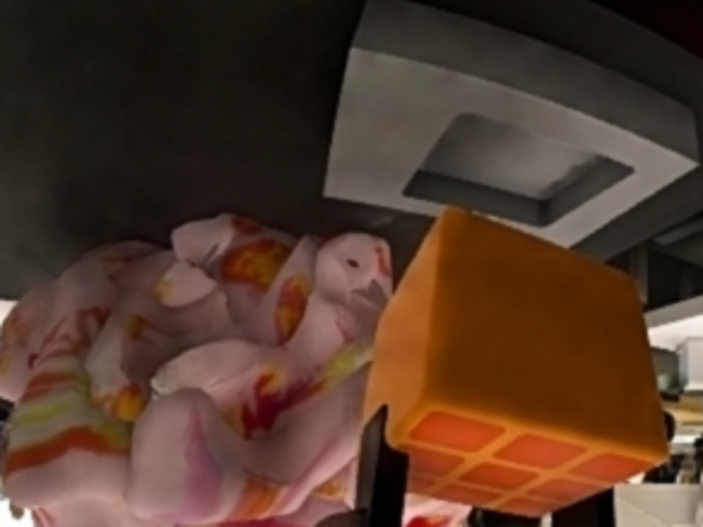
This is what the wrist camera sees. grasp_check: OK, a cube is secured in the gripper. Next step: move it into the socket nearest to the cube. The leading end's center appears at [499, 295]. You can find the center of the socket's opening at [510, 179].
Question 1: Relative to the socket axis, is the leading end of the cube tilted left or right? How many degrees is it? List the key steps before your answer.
Leading end at [499, 295]
50 mm back along its center line: [487, 454]
If it were straight, that would be at [486, 468]
The difference has a component of 0.6 px right
At about 3.86 px/mm, that's 0.6 / 3.86 = 0.2 mm
Its tail end leans asin(0.2 / 50) = 0° that way
So: 0 degrees

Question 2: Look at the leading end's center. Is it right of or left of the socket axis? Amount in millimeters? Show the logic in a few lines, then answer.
Leading end at [499, 295], socket at [510, 179]
Gap along the axis ≈ 43.2 mm
Pushed straight in, it lands at [509, 170]
Its miss has a component of 1.9 px left
Scale that way ≈ 3.07 px/mm
Offset = 1.9 / 3.07 = 0.6 mm
So: Left, 0.6 mm

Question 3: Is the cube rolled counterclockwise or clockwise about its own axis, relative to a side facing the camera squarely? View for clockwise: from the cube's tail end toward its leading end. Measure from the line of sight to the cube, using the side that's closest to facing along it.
Clockwise

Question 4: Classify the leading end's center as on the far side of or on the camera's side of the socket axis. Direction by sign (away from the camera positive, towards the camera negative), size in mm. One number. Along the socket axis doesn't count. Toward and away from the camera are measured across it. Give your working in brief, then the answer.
Leading end at [499, 295], socket at [510, 179]
Gap along the axis ≈ 43.2 mm
Pushed straight in, it lands at [509, 170]
Its miss has a component of 9.0 px towards the camera
Scale that way ≈ 1.57 px/mm
Offset = 9.0 / 1.57 = 5.7 mm
So: -5.7

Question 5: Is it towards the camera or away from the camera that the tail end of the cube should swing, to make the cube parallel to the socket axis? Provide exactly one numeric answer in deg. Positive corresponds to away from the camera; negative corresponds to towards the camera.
+23

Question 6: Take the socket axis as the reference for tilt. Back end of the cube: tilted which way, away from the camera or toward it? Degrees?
Toward the camera, 23°
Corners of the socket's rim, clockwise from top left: [446, 106], [637, 169], [552, 231], [401, 196]
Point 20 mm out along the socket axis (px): [506, 232]
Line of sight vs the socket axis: 59 degrees
